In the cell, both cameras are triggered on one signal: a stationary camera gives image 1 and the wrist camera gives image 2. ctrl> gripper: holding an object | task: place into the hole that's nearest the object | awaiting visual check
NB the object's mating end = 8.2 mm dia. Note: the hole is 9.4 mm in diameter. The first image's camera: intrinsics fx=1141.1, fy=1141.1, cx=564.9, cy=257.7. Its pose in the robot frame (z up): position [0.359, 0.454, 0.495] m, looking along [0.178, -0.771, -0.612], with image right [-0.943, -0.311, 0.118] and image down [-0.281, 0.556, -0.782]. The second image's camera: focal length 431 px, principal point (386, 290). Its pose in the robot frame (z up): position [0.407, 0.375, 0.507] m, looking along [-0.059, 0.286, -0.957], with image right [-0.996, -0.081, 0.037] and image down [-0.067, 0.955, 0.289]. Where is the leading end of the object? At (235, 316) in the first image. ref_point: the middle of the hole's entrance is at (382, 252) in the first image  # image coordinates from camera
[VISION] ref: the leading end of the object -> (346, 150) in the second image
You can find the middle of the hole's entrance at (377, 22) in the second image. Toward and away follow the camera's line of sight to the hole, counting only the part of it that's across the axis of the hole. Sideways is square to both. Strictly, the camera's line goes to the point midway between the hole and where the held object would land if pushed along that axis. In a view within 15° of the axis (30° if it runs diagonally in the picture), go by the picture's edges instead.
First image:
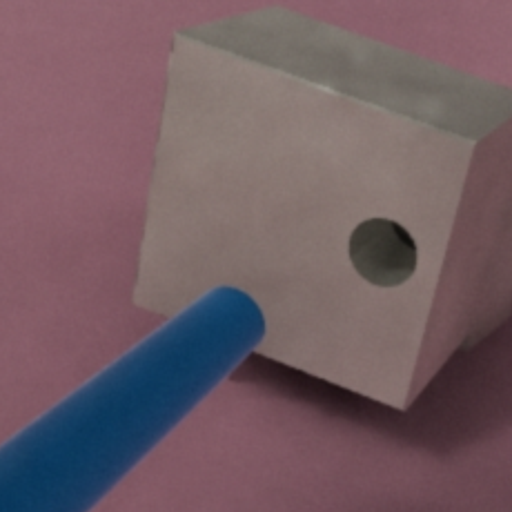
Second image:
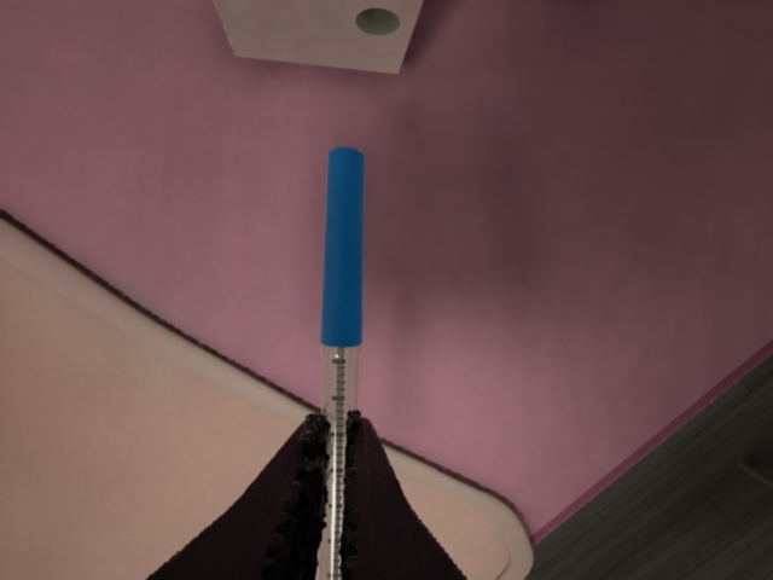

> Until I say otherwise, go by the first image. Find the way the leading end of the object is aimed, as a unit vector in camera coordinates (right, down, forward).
[0.24, -0.38, 0.89]
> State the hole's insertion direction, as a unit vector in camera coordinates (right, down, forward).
[0.24, -0.32, 0.92]
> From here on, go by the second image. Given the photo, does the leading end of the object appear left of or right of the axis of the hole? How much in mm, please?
left, 5.6 mm
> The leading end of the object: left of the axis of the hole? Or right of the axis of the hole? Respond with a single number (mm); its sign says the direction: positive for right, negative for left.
-5.6
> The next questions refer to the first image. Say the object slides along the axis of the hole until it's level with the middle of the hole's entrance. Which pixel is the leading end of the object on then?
(342, 237)
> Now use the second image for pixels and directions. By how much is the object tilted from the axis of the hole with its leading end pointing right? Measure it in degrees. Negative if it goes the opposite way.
0
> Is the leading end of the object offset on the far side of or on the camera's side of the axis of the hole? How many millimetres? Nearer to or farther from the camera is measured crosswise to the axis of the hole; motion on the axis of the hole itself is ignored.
camera's side, 0.4 mm
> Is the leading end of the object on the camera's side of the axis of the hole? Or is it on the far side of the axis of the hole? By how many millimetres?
camera's side, 0.4 mm
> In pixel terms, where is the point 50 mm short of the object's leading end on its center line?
(340, 383)
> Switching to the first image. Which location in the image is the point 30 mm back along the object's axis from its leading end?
(55, 470)
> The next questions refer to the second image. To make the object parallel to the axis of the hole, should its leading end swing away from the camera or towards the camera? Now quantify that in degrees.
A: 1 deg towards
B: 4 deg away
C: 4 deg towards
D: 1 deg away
B
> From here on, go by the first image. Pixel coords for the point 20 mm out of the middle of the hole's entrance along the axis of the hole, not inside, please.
(314, 309)
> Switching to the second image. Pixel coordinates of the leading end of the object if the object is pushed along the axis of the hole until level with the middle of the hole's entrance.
(351, 18)
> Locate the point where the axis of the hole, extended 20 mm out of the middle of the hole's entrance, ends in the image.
(374, 117)
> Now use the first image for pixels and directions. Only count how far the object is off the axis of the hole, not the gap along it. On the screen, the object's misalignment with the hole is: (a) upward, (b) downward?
(a) upward
